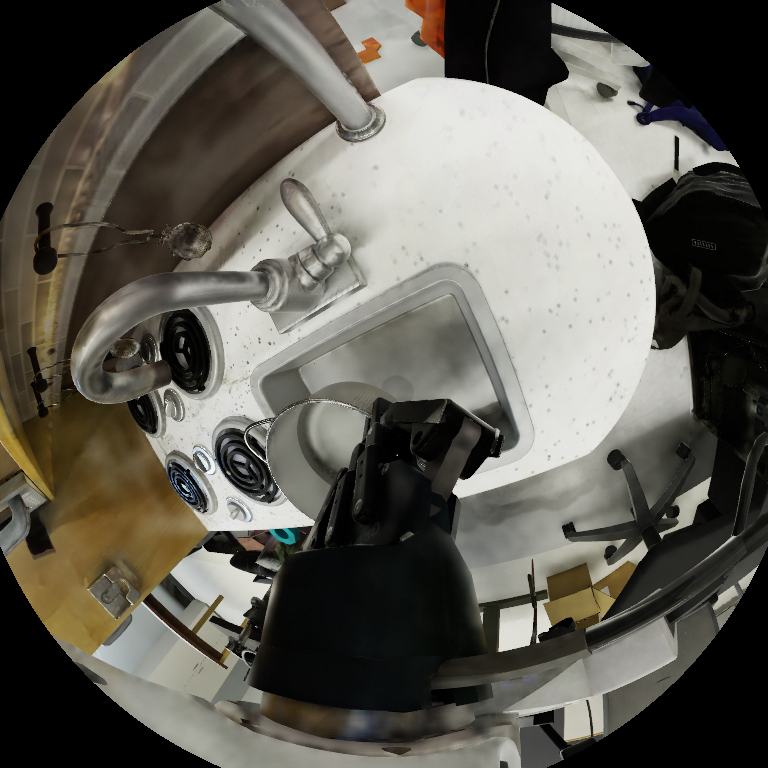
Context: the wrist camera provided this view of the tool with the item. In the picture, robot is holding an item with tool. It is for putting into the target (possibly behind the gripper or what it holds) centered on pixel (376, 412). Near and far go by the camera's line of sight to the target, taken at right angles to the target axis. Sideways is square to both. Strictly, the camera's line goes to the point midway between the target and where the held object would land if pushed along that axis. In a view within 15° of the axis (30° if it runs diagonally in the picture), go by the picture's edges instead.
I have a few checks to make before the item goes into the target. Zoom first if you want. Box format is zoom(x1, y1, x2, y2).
zoom(130, 150, 590, 610)
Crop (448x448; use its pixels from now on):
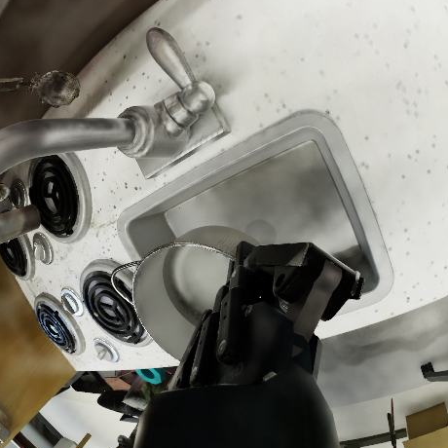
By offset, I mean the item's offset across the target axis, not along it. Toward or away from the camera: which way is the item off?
Away from the camera
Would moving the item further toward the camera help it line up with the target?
Yes
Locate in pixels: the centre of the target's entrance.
x=240, y=255
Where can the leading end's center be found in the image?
x=224, y=280
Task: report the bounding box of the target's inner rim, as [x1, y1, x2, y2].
[121, 121, 382, 340]
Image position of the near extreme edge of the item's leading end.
x=252, y=240
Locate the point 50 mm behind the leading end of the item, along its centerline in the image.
x=205, y=310
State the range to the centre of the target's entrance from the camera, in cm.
26.3 cm
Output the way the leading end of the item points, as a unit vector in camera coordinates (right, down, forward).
[0.25, -0.33, 0.91]
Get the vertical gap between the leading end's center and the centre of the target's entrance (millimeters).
8.9 mm
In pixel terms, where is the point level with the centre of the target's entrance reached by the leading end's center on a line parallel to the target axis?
x=227, y=276
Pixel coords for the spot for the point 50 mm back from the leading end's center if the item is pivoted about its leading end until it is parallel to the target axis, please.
x=204, y=310
